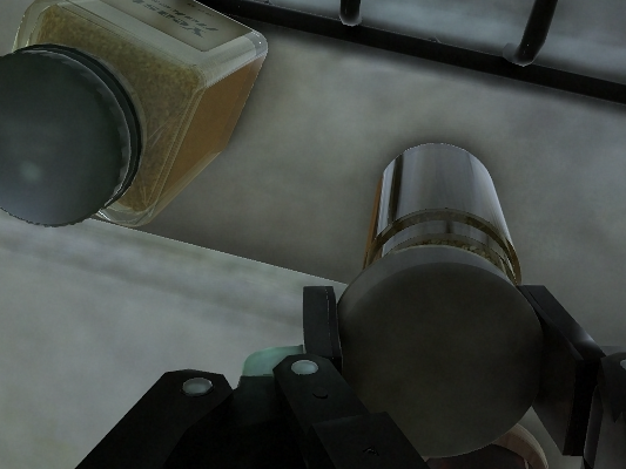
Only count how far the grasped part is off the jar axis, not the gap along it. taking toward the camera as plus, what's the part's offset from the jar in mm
+3.3 mm

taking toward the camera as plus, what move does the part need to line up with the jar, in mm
-3.3 mm

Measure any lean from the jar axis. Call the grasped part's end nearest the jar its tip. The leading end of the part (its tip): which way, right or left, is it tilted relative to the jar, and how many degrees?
Left, 11°

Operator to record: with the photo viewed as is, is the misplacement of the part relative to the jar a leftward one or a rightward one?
Leftward

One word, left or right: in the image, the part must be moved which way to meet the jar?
right

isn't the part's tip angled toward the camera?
no

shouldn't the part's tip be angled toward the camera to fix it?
yes
